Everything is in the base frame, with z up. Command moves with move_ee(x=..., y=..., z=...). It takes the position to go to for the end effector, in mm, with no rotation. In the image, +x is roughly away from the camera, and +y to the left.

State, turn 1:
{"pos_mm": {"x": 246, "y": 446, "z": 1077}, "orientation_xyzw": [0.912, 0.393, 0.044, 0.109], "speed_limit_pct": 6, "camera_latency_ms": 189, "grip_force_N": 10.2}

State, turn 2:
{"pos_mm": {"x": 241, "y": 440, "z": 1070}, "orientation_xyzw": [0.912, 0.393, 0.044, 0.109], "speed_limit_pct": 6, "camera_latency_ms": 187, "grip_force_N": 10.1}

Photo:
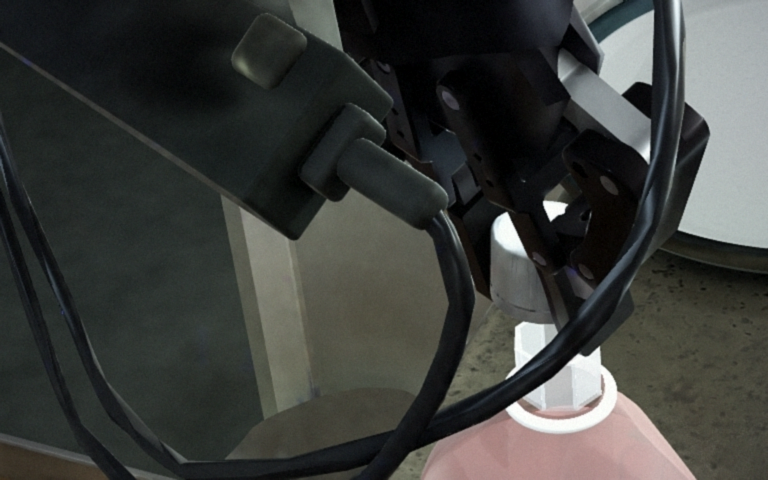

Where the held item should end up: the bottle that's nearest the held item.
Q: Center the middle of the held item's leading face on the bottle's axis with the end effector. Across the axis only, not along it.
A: move_ee(x=232, y=437, z=1070)
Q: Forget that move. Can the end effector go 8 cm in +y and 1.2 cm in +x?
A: move_ee(x=253, y=520, z=1070)
